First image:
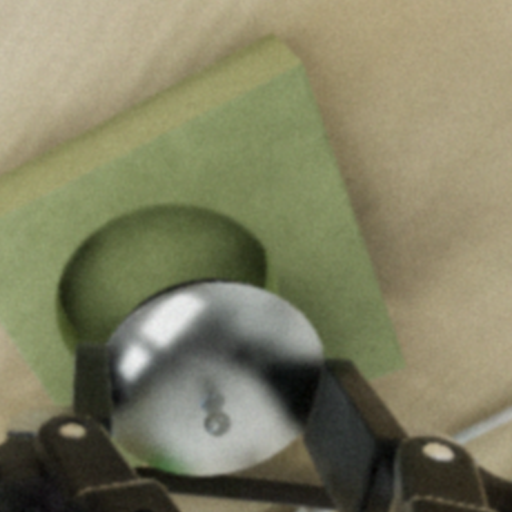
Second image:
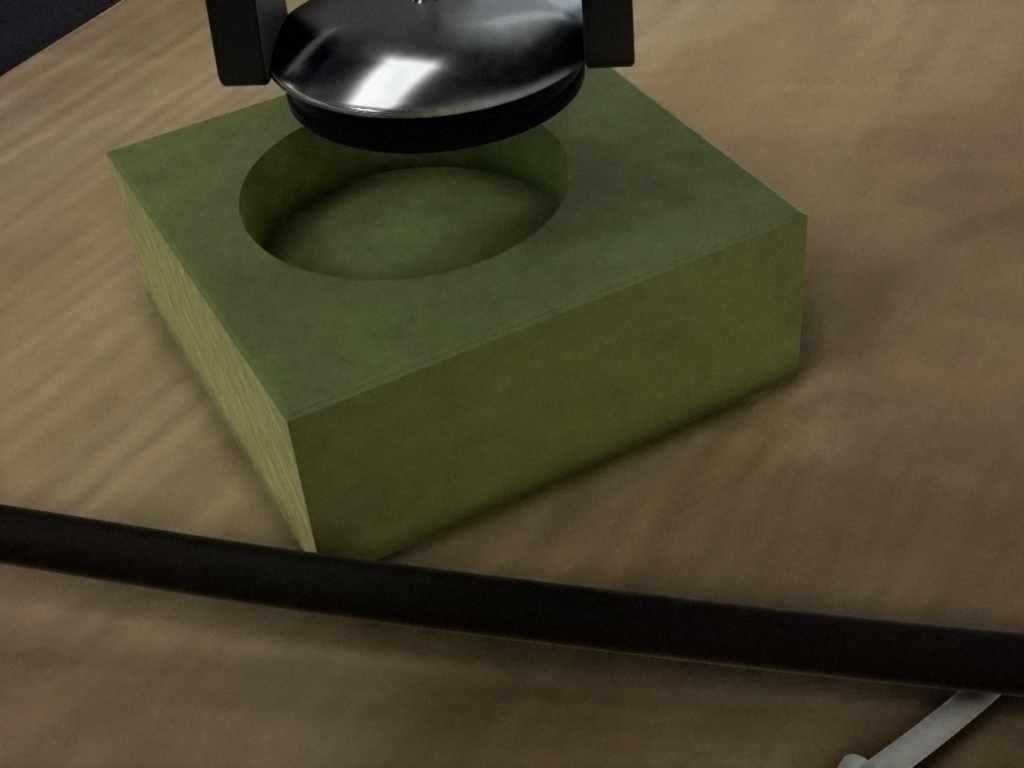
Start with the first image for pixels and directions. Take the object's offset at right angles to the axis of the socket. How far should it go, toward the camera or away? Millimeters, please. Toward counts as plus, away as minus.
+6.1 mm

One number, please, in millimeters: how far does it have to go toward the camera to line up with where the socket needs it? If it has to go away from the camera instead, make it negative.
+6.1 mm

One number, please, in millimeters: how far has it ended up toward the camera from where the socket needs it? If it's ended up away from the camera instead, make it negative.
-6.1 mm

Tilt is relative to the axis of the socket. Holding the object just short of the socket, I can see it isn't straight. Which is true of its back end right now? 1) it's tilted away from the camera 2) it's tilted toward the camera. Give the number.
2

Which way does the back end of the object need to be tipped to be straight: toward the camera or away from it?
The back end needs to be tipped away from the camera.

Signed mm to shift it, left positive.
6.3 mm

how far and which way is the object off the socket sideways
6.3 mm right
